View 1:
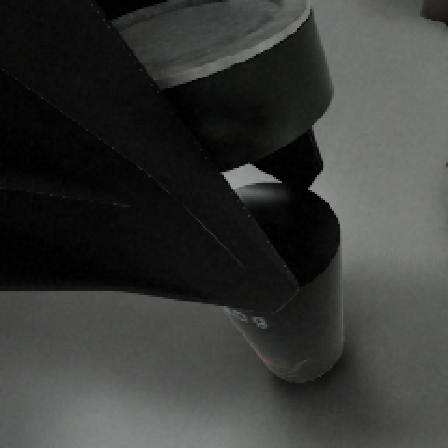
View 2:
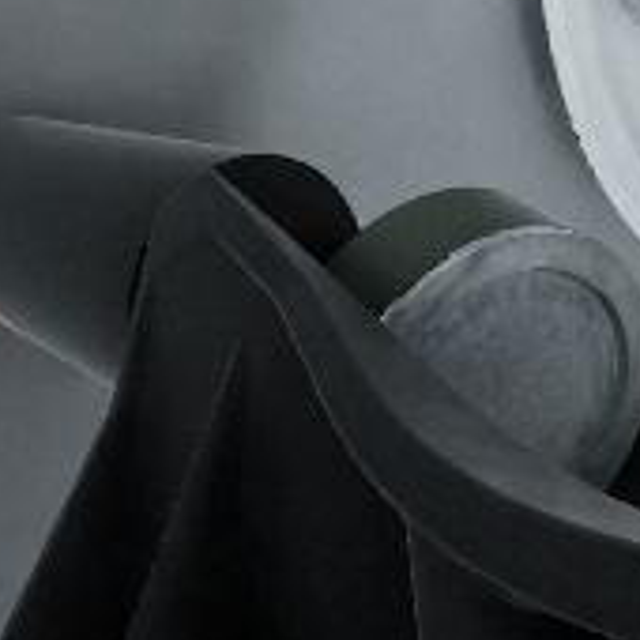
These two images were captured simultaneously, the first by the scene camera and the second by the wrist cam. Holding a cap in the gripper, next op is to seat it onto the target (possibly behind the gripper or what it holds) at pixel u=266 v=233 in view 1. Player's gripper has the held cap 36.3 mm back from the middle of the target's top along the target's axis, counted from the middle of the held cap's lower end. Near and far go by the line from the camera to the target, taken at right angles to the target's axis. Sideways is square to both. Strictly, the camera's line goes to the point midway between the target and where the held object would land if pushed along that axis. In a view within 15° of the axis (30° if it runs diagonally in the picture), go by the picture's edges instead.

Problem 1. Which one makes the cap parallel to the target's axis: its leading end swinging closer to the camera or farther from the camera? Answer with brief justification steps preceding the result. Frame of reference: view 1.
If it were straight, the cap would be seen about 58° from end-on
It's seen about 69° from end-on
Its back end leans 69 - 58 = 11° farther from the camera, so its leading end points closer to the camera
=> Farther
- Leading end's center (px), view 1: (225, 110)
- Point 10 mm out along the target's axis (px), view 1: (258, 208)
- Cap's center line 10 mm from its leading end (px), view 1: (190, 47)
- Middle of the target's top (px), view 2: (257, 296)
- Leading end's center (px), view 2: (438, 356)
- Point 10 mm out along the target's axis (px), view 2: (299, 311)
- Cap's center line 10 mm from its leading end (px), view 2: (490, 401)
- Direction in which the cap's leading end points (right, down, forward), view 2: [-0.44, -0.24, 0.86]
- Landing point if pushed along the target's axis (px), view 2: (257, 293)
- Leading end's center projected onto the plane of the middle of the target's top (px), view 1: (268, 233)

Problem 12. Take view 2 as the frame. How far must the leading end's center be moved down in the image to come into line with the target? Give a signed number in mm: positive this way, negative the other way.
0.3

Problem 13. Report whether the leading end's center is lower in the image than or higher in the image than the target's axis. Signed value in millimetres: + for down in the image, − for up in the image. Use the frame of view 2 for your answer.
-0.3
